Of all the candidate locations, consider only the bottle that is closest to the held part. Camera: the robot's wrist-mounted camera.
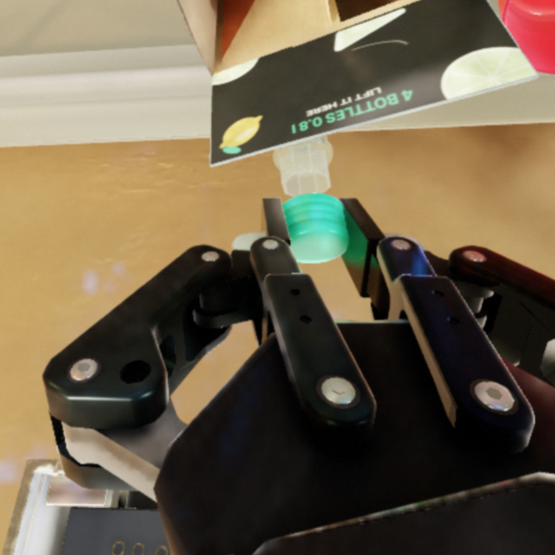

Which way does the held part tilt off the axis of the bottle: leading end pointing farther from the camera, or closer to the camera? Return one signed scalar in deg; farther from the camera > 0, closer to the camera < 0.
0
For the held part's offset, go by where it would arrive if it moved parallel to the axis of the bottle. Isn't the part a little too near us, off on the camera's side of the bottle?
No
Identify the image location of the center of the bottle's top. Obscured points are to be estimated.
[306, 184]
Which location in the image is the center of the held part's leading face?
[309, 211]
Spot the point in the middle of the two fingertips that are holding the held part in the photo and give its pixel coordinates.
[308, 219]
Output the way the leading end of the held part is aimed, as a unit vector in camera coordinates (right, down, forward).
[0.00, -0.79, 0.61]
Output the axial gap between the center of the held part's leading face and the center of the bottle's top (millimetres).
11.9 mm
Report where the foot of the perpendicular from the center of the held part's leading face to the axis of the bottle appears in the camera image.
[309, 209]
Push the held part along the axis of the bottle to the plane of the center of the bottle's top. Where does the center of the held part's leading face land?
[306, 187]
